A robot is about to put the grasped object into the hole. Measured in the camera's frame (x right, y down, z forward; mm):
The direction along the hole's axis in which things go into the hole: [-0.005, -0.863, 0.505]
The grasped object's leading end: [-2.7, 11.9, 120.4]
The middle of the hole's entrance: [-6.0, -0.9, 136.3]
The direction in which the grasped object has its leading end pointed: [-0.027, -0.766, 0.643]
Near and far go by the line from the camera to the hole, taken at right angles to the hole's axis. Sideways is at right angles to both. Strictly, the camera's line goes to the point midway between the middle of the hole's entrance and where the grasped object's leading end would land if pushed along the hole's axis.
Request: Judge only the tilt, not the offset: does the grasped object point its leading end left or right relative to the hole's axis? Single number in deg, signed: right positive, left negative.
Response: -1

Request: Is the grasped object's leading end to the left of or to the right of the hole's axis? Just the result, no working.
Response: right

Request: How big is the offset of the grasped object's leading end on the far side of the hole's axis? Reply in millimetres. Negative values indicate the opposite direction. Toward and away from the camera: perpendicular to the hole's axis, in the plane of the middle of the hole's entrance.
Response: -7.3

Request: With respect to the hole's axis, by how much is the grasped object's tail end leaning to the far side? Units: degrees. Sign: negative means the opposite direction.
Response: -10
